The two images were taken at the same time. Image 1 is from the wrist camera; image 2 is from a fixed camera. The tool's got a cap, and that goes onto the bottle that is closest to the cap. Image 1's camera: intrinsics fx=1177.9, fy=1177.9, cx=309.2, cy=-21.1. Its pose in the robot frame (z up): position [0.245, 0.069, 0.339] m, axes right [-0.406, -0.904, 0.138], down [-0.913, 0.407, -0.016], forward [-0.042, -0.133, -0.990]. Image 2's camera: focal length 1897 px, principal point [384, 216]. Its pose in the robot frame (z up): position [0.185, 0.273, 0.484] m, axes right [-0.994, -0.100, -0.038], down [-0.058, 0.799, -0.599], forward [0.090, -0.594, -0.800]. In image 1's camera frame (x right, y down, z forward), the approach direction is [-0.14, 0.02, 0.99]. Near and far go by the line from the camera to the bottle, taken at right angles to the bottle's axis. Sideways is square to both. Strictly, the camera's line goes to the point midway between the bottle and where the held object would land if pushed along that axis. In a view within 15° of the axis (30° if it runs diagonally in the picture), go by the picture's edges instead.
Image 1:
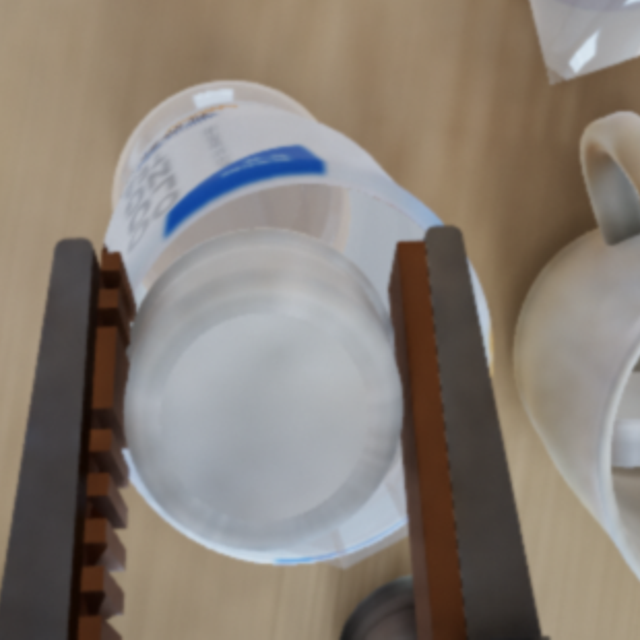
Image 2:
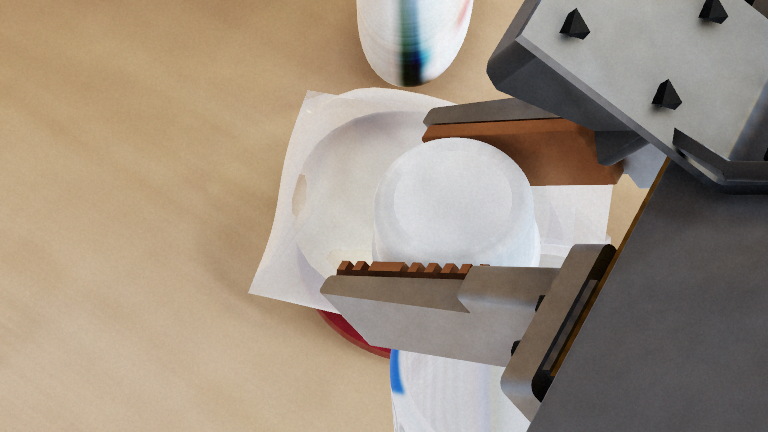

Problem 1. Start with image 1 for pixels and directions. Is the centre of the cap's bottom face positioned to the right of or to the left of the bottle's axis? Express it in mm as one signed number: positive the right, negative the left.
-4.3
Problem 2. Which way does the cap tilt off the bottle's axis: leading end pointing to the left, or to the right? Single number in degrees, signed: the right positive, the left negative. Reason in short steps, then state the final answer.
Leading end at [262, 361]
10 mm back along its center line: [263, 392]
If it were straight, that would be at [271, 390]
The difference has a component of 8.0 px to the left
At about 9.72 px/mm, that's 8.0 / 9.72 = 0.8 mm
Its rear end leans asin(0.8 / 10) = 5° that way, so its leading end points to the right
=> 5
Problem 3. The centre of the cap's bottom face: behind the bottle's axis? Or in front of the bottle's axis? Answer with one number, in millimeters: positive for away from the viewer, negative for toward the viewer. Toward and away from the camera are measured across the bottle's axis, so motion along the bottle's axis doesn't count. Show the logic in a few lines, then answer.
Image 1: leading end at [262, 361], bottle at [340, 463]
Image 2: leading end at [456, 250], bottle at [547, 254]
Let g be the gap along the axis, d the offset away from image 1's camera, and s the offset to the right in image 1
s ≈ -4.3 mm
In image 1 it looks -13.2 mm out along the axis: 0.4 g + 0.92 d + 0.03 s = -13.2
In image 2 it looks -0.2 mm out along the axis: 0.58 g - 0.05 d + 0.81 s = -0.2
Solving: g = 4.3 mm, d = -16.1 mm
=> -16.1
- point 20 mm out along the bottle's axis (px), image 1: [373, 541]
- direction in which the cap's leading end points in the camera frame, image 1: [-0.06, 0.00, 1.00]
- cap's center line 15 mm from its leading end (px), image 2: [453, 205]
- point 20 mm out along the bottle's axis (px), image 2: [550, 187]
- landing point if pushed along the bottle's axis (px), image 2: [456, 264]
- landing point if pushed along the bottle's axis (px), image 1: [258, 350]
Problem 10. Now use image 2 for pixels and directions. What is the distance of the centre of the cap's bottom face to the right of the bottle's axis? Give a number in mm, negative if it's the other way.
-16.5
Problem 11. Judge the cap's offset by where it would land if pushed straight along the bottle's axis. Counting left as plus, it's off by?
16.5 mm
